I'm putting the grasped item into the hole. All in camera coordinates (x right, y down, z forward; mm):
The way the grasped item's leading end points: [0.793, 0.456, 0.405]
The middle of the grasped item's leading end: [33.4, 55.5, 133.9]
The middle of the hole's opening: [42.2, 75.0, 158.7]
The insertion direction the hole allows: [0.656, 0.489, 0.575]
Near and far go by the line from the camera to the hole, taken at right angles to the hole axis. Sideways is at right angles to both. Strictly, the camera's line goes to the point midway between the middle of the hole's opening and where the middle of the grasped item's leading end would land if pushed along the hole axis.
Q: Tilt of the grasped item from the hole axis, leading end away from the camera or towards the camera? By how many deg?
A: towards, 13 degrees
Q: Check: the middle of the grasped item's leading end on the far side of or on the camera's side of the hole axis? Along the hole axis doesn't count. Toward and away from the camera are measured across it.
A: camera's side
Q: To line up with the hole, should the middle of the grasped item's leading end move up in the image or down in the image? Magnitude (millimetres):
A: down, 6.4 mm
